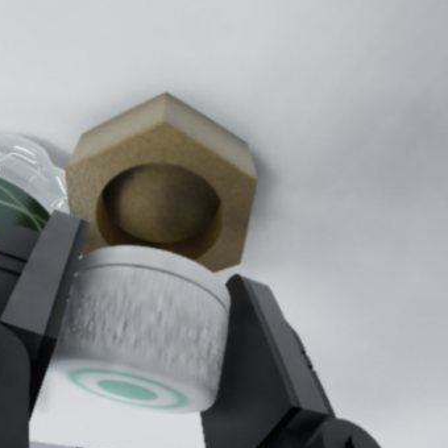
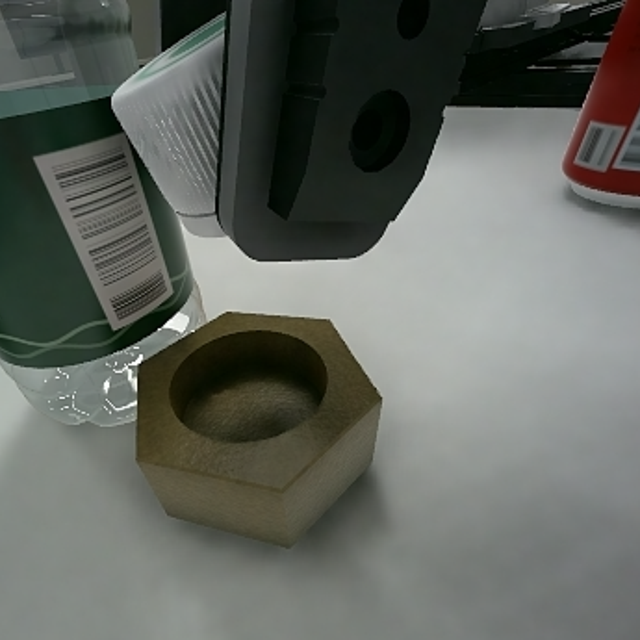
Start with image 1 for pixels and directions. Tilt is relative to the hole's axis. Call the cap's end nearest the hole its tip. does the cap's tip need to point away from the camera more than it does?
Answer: yes
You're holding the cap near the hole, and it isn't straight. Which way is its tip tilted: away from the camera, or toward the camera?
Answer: toward
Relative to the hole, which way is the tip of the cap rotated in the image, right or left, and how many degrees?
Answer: Right, 7 degrees
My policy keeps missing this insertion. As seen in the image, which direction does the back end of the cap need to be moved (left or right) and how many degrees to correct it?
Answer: Right, 7 degrees
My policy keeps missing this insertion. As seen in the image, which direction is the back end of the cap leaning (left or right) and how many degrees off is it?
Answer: Left, 7 degrees
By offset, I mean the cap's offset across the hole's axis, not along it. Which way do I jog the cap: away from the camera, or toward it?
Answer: away
